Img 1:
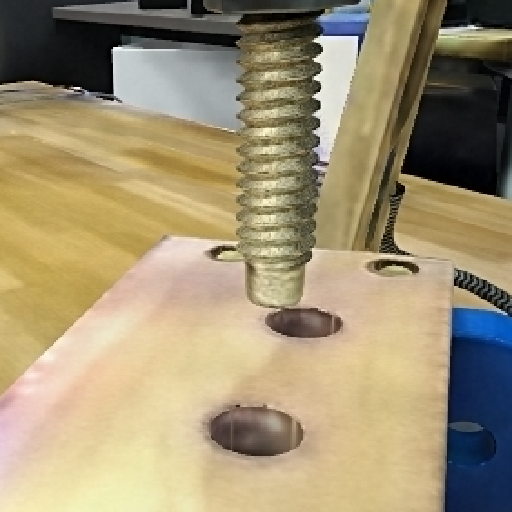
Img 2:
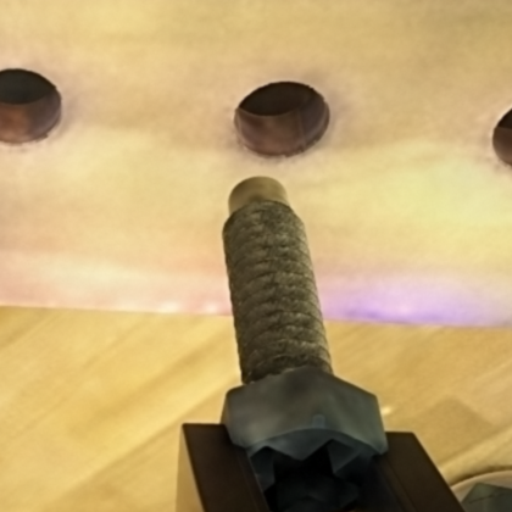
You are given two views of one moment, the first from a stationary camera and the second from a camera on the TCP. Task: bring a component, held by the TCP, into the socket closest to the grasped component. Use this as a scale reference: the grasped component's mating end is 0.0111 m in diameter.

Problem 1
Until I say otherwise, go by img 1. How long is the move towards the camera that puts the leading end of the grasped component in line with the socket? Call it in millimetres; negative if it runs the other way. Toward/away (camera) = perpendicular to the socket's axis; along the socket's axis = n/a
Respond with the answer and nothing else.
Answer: 5.4
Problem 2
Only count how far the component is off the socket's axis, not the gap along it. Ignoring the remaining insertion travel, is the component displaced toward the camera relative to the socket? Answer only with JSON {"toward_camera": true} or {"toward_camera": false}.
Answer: {"toward_camera": false}
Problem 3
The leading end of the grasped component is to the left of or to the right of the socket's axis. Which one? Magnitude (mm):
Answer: Right, 2.1 mm
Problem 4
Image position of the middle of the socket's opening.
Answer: (256, 428)
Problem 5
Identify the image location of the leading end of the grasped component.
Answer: (274, 298)
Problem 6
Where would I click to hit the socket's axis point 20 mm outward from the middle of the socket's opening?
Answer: (258, 309)
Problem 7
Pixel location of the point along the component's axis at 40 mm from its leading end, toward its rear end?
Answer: (279, 20)
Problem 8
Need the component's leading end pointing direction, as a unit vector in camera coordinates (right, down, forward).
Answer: [0.06, 0.93, 0.37]
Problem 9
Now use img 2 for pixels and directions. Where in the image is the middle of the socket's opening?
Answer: (280, 120)
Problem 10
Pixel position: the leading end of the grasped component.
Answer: (257, 196)
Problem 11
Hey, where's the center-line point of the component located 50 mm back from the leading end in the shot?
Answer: (301, 472)
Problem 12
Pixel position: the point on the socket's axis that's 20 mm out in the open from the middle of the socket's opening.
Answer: (295, 206)
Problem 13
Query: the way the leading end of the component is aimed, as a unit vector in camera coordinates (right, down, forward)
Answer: [0.03, -0.72, 0.69]
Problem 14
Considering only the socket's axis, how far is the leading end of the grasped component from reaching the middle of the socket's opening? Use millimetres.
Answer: 19.5 mm
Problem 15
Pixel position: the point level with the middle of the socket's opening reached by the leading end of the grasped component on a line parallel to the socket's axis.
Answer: (244, 113)
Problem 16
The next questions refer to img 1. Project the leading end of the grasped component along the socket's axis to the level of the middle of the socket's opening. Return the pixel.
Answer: (270, 411)
